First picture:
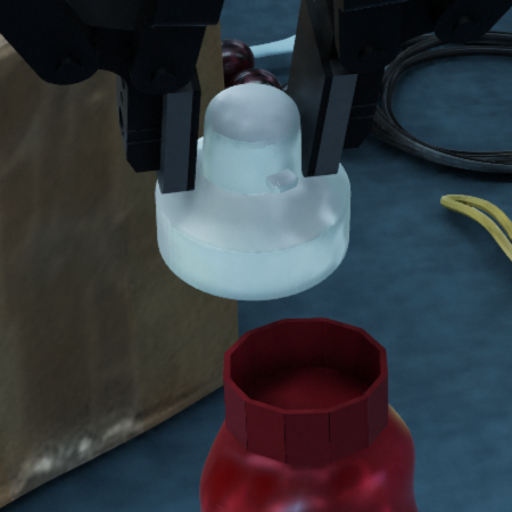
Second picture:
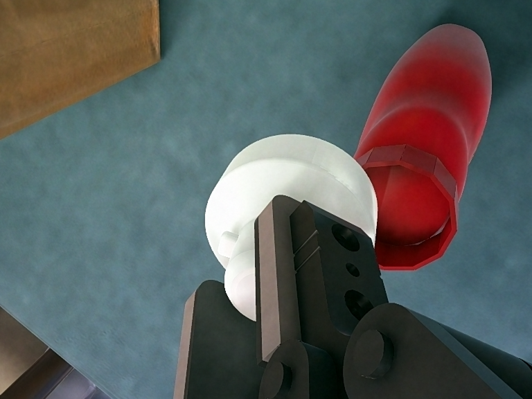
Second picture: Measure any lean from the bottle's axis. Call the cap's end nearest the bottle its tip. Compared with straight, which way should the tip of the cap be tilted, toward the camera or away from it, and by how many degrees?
Away from the camera, 2.5°
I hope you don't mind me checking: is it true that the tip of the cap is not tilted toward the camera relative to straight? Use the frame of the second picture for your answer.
No
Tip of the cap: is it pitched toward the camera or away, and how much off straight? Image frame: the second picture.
Toward, 2.5°
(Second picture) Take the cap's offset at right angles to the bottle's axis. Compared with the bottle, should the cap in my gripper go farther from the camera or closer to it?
It should go farther from the camera.
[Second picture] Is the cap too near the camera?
Yes
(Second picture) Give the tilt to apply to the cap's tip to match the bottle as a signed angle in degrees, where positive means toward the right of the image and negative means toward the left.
+7.9°
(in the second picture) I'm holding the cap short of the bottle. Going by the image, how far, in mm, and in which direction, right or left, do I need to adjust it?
24.8 mm, right
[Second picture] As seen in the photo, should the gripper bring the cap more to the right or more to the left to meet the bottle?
It should bring it more to the right.
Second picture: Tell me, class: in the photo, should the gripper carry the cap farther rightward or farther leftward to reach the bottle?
It should carry it farther rightward.
